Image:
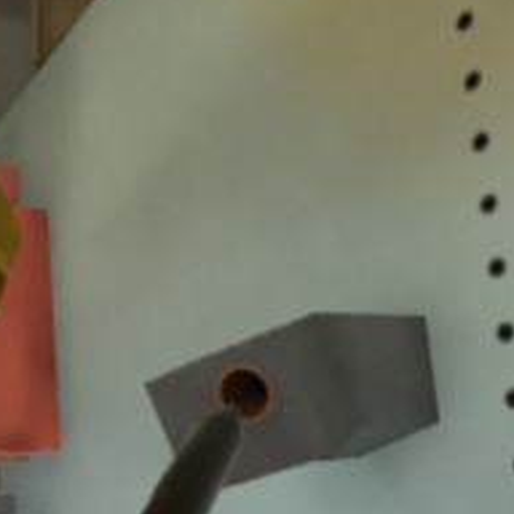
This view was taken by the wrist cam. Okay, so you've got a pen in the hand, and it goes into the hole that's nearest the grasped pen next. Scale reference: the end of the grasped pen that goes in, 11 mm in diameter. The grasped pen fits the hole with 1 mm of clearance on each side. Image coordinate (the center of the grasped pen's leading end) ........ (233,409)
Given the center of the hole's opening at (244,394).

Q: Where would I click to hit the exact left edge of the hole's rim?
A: (220,391)
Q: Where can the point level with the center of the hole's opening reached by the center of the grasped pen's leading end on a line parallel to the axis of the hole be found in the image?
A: (260,391)
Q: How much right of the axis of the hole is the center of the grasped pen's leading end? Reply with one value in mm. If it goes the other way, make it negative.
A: +4
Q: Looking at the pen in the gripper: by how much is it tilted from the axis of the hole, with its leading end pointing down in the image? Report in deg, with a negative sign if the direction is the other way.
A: -5
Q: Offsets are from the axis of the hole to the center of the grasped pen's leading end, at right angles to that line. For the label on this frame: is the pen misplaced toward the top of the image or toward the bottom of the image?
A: Top
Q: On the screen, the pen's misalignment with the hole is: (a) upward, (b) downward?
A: (a) upward
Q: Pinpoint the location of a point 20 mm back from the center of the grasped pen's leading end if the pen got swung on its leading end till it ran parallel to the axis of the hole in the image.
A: (197,433)
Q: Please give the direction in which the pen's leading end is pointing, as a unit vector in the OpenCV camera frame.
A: [0.27, -0.30, 0.91]
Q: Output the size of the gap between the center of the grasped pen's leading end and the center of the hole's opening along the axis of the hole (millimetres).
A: 18
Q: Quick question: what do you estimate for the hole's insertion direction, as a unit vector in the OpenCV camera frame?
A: [0.44, -0.20, 0.87]
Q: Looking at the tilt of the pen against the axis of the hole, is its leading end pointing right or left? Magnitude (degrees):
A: 11° left
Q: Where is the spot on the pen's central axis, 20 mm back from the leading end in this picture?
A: (213,443)
